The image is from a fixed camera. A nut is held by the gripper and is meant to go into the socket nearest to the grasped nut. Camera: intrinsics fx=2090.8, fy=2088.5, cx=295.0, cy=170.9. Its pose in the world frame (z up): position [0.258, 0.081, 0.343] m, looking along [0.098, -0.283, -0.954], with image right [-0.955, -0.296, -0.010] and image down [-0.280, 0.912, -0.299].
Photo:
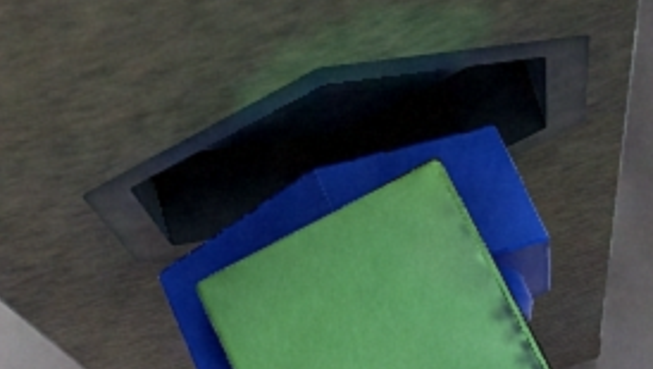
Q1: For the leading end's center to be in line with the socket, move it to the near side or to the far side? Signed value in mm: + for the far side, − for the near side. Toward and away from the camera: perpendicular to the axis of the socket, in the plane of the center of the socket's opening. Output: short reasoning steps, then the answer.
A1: Leading end at (336, 226), socket at (348, 156)
Gap along the axis ≈ 4.8 mm
Pushed straight in, it lands at (322, 181)
Its miss has a component of 15.7 px to the far side
Scale that way ≈ 2.98 px/mm
Offset = 15.7 / 2.98 = 5.3 mm
Final answer: -5.3

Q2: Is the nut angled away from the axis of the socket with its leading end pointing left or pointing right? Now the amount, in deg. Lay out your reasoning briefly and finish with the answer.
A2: Leading end at (336, 226)
10 mm back along its center line: (378, 318)
If it were straight, that would be at (366, 323)
The difference has a component of 12.3 px right
At about 10.53 px/mm, that's 12.3 / 10.53 = 1.2 mm
Its rear end leans asin(1.2 / 10) = 7° that way, so its leading end points left
Final answer: 7° left

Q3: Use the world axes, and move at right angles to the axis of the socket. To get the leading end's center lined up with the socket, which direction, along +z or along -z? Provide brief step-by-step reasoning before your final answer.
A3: Move right ≈ 3.1 mm, along [-0.83, -0.55, 0.10]
Move to the far side ≈ -5.3 mm, along [-0.08, -0.05, -1.00]
z: 3.1 × 0.1 + -5.3 × -1.0 = 5.6 mm
Final answer: +z

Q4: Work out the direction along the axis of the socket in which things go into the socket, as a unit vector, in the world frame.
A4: [0.55, -0.83, 0.00]

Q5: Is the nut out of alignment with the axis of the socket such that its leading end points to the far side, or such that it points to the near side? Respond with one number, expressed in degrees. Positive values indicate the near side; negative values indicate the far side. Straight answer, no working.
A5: -1

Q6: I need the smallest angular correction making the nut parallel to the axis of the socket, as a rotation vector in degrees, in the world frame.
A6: [-2, -1, -7]
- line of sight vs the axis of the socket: 73°
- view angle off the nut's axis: 74°
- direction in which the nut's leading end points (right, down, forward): [-0.39, -0.87, 0.31]
